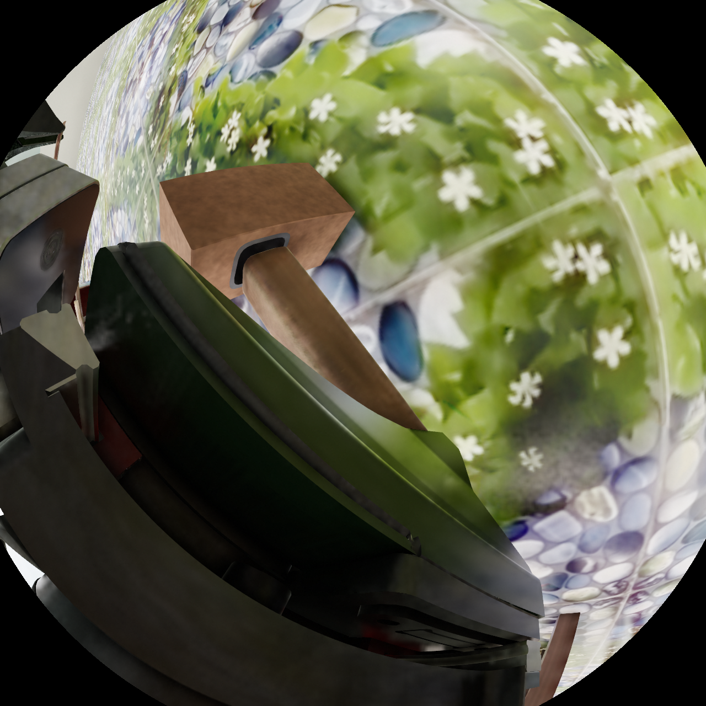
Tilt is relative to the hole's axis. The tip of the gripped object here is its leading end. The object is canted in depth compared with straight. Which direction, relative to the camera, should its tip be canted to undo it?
Toward the camera
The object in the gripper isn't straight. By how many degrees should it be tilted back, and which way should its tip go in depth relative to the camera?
7°, tip toward the camera
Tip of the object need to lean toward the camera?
Yes
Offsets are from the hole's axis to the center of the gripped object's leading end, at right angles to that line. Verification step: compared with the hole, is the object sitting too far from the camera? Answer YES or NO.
YES
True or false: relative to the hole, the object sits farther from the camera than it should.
True
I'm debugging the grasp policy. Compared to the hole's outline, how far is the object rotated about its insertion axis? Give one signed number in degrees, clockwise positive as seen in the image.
-5°
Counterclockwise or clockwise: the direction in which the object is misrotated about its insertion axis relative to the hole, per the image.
counterclockwise
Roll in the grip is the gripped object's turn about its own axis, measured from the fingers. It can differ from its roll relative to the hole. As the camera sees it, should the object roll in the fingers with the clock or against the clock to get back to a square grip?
with the clock
